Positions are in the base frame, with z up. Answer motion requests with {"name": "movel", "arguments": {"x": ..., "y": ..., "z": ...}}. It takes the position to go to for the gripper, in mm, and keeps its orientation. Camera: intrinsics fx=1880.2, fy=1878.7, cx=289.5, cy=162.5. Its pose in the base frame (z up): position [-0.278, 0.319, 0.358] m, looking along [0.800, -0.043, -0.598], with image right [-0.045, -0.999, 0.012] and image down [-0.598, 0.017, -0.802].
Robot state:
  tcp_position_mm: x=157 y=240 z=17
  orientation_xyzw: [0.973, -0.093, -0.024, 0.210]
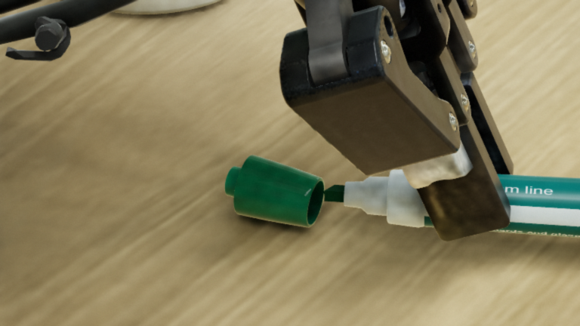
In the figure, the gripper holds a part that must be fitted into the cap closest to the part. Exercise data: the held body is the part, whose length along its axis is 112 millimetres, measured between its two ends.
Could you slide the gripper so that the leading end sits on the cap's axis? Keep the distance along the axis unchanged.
{"name": "movel", "arguments": {"x": 161, "y": 238, "z": 9}}
